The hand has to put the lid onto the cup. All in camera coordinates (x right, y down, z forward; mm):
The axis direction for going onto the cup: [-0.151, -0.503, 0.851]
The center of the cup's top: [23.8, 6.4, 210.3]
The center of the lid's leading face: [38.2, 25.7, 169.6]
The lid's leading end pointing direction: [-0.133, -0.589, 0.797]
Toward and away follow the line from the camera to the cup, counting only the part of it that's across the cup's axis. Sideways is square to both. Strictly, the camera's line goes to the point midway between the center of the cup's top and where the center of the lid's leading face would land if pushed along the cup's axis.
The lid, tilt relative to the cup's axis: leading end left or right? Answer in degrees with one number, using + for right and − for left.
3

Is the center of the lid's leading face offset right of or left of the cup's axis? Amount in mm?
8.5 mm right

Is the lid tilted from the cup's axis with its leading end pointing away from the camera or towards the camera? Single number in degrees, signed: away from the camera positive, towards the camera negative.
-5
